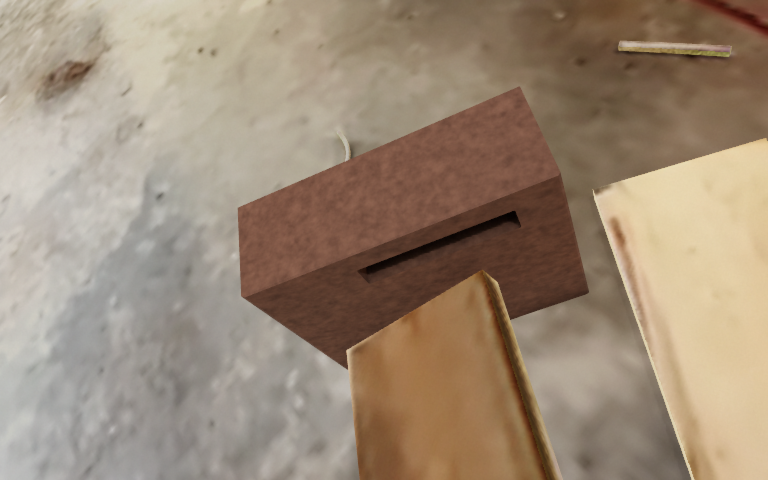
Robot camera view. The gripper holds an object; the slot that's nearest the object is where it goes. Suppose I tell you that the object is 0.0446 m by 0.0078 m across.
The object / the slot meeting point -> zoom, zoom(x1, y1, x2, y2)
zoom(190, 110, 560, 480)
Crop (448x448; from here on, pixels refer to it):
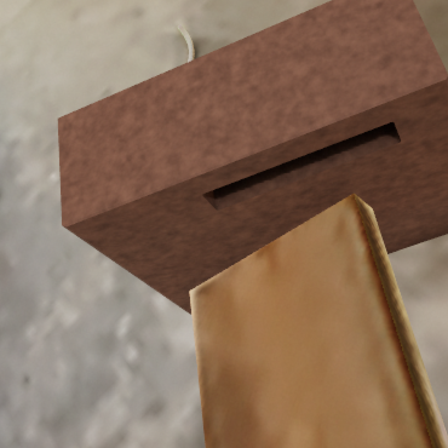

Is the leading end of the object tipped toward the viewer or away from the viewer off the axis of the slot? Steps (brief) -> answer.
If it were straight, the object would be seen about 64° from end-on
It's seen about 52° from end-on
Its back end leans 64 - 52 = 12° toward the viewer, so its leading end points away from the viewer
Final answer: away

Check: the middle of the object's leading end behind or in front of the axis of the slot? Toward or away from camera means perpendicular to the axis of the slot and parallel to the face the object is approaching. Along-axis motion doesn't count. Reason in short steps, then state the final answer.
Leading end at x=276, y=250, slot at x=300, y=168
Gap along the axis ≈ 17.5 mm
Pushed straight in, it lands at x=260, y=182
Its miss has a component of 3.8 px away from the viewer
Scale that way ≈ 2.34 px/mm
Offset = 3.8 / 2.34 = 1.6 mm
Final answer: behind

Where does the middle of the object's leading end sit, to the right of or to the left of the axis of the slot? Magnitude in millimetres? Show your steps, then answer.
Leading end at x=276, y=250, slot at x=300, y=168
Gap along the axis ≈ 17.5 mm
Pushed straight in, it lands at x=260, y=182
Its miss has a component of 42.5 px to the left
Scale that way ≈ 4.4 px/mm
Offset = 42.5 / 4.4 = 9.7 mm
Final answer: 9.7 mm left

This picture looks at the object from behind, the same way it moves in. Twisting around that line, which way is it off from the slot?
Counterclockwise.
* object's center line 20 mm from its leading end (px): x=292, y=330
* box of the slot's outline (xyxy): [201, 121, 401, 210]
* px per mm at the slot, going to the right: 4.4
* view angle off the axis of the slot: 58 degrees
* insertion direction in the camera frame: [-0.18, -0.80, 0.57]
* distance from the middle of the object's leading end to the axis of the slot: 9.8 mm
